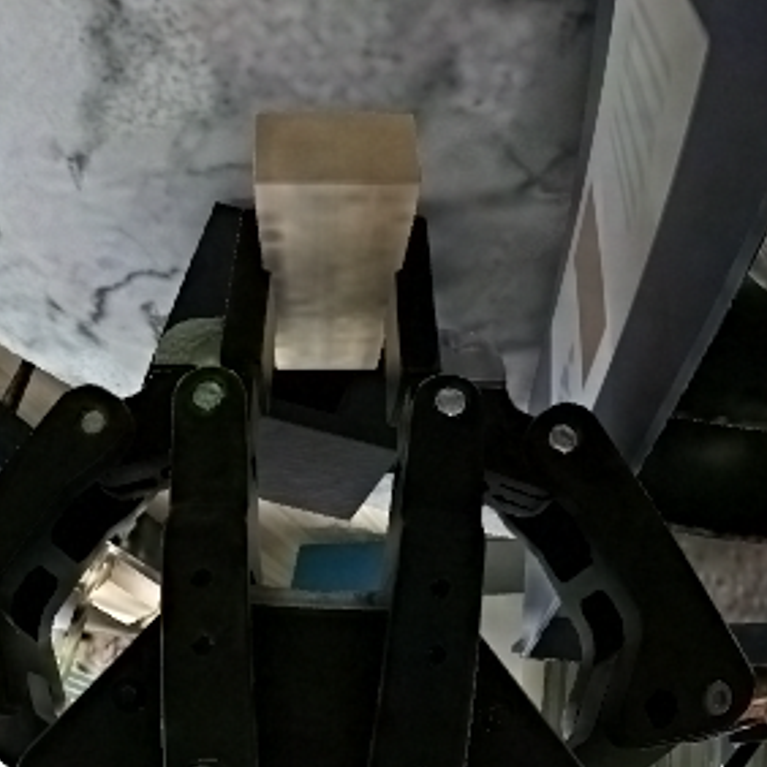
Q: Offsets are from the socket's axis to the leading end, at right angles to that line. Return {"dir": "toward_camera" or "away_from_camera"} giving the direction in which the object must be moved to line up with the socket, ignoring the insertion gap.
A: {"dir": "away_from_camera"}
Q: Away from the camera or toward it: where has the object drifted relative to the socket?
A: Toward it
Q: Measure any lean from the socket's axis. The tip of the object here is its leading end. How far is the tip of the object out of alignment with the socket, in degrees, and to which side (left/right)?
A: 7 degrees, right
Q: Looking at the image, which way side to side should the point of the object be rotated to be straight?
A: Left
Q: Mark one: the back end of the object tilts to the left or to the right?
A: left
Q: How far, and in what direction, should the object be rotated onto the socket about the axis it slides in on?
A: 11 degrees clockwise
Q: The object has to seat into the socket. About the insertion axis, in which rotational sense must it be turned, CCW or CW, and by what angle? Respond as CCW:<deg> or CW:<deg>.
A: CW:11
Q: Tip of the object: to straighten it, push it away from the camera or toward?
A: Toward
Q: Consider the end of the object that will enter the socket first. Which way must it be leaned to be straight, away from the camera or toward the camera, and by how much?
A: Toward the camera, 16°
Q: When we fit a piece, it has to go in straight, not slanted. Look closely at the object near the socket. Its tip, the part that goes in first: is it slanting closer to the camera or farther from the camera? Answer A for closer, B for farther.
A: B
